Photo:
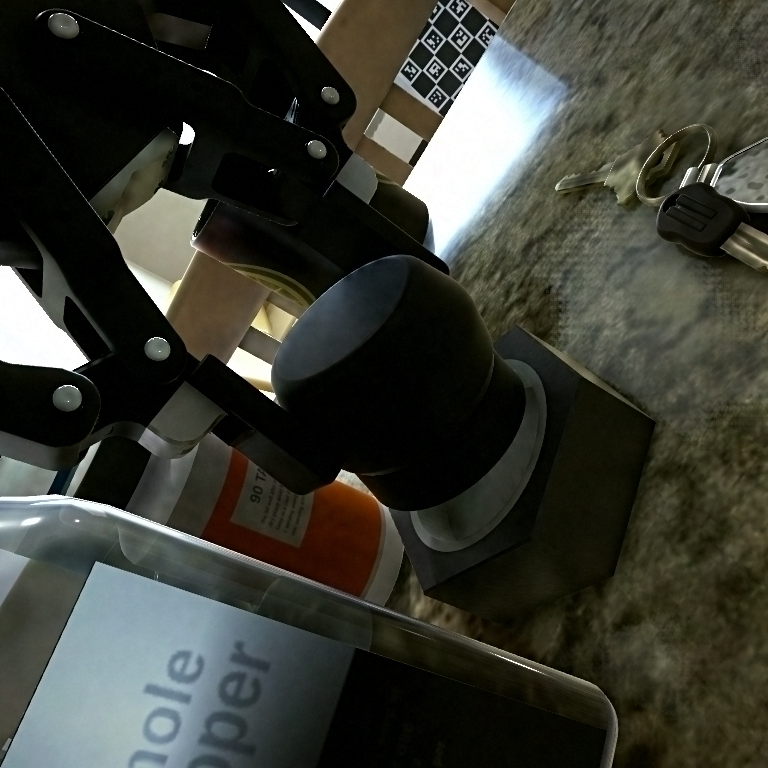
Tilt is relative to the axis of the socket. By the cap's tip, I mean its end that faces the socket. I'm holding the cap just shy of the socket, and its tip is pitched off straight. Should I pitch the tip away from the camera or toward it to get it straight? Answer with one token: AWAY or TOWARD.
TOWARD

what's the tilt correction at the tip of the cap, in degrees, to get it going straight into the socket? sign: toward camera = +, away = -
+7°

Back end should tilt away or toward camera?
away

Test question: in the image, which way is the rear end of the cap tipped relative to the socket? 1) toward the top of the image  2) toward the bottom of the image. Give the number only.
1

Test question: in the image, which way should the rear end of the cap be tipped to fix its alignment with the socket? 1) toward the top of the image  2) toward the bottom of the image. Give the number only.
2

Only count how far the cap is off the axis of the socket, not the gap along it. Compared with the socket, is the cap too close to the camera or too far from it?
Too close

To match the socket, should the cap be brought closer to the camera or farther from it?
Farther

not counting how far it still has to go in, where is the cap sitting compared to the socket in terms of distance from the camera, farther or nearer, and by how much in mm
nearer, 3 mm

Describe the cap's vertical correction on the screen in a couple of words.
Move it down

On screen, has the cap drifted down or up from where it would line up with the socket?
Up

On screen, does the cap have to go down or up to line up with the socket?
Down
